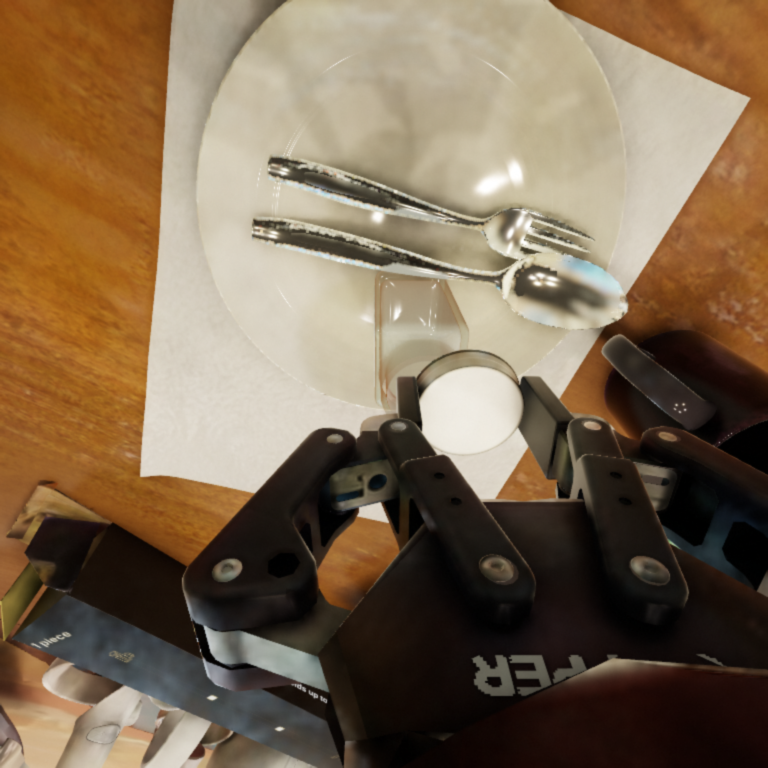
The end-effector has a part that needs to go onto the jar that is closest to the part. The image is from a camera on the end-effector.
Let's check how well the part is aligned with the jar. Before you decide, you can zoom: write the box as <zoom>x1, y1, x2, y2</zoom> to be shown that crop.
<zoom>300, 210, 620, 530</zoom>
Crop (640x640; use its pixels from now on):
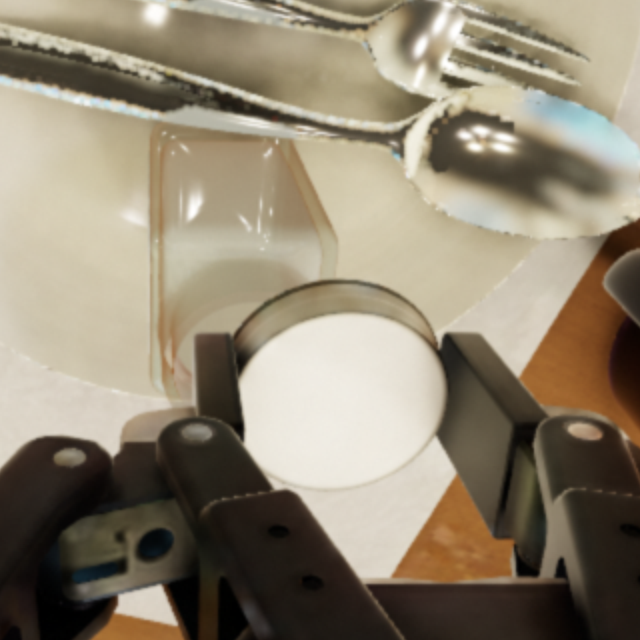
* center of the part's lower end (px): (328, 375)
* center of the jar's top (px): (251, 371)
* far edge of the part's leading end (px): (347, 458)
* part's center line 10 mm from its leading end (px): (337, 403)
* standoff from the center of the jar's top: 0.63 cm
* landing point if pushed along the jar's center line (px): (323, 358)

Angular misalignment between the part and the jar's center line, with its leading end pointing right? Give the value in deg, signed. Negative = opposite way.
0
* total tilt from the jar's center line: 0 degrees
